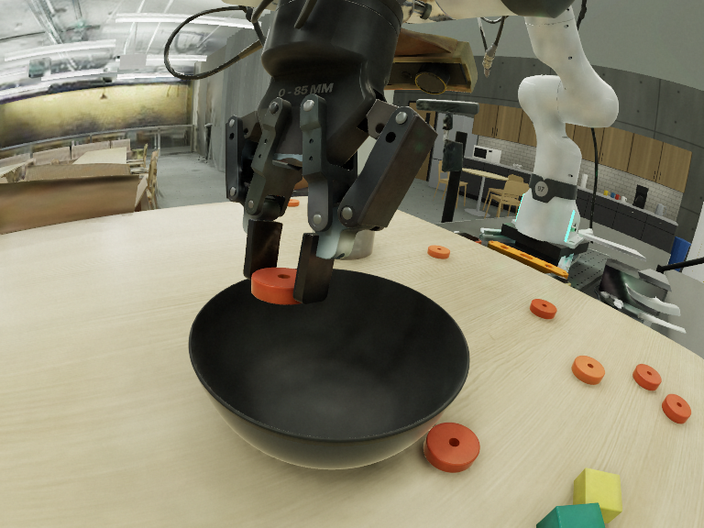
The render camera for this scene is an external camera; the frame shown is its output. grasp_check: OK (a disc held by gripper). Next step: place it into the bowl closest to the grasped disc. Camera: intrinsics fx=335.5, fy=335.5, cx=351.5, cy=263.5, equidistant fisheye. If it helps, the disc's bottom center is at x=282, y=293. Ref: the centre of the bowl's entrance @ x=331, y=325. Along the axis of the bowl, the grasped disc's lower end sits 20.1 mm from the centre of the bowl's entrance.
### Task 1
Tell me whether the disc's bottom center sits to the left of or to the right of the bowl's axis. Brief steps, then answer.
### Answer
Bottom at x=282, y=293, bowl at x=331, y=325
Gap along the axis ≈ 20.1 mm
Pushed straight in, it lands at x=282, y=321
Its miss has a component of 49.2 px left
Scale that way ≈ 1.65 px/mm
Offset = 49.2 / 1.65 = 29.8 mm
Final answer: Left
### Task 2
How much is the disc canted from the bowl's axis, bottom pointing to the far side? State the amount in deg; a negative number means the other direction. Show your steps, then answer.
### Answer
Bottom at x=282, y=293
10 mm back along its center line: x=283, y=276
If it were straight, that would be at x=282, y=277
The difference has a component of 1.1 px to the far side
At about 0.79 px/mm, that's 1.1 / 0.79 = 1.4 mm
Its tail end leans asin(1.4 / 10) = 8° that way, so its bottom points to the near side
Final answer: -8
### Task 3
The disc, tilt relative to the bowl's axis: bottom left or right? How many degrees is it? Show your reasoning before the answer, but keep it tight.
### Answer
Bottom at x=282, y=293
10 mm back along its center line: x=283, y=276
If it were straight, that would be at x=282, y=277
The difference has a component of 0.7 px right
At about 1.75 px/mm, that's 0.7 / 1.75 = 0.4 mm
Its tail end leans asin(0.4 / 10) = 2° that way, so its bottom points left
Final answer: Left, 2°
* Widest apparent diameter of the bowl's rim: 276 px
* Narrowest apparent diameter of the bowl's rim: 166 px
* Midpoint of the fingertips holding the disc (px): x=281, y=291
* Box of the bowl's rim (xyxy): [191, 268, 466, 437]
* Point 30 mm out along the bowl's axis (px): x=335, y=281
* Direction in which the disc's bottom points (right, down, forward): [-0.13, 0.96, 0.26]
